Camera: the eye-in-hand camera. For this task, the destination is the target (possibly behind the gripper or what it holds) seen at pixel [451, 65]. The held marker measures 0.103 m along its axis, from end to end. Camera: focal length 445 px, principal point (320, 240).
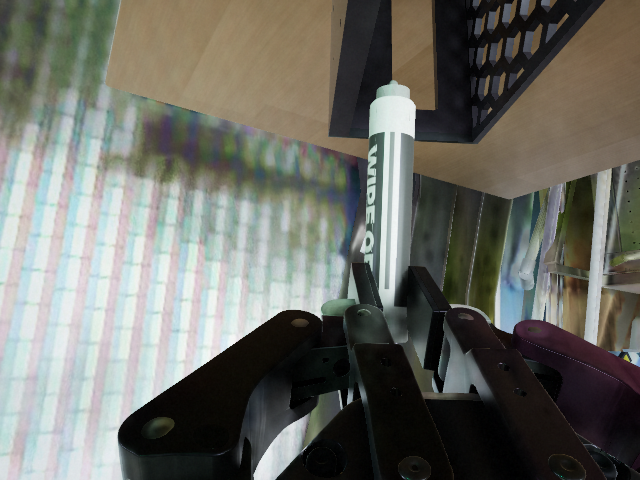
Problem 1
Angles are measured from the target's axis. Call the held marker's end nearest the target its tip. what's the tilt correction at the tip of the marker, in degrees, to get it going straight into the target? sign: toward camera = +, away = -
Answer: -8.6°

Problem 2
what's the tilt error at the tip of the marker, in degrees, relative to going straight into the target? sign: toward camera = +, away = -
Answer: +8.6°

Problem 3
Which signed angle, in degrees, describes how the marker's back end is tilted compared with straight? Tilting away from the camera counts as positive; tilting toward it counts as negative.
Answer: +8.6°

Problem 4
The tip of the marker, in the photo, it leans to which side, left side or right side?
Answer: right

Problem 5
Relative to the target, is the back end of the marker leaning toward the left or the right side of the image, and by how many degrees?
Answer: Toward the left side, 3.1 degrees

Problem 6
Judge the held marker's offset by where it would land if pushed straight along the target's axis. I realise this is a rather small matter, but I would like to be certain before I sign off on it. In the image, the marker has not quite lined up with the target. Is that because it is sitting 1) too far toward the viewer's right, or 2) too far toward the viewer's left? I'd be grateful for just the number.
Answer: 2

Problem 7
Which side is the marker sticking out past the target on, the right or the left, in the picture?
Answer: left

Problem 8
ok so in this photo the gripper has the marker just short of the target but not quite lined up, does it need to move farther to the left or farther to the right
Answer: farther to the right

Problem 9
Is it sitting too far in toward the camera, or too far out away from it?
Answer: Too far out away from it

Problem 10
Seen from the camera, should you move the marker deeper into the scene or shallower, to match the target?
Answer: Shallower

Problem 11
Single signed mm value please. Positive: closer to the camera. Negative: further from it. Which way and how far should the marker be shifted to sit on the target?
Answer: 2.5
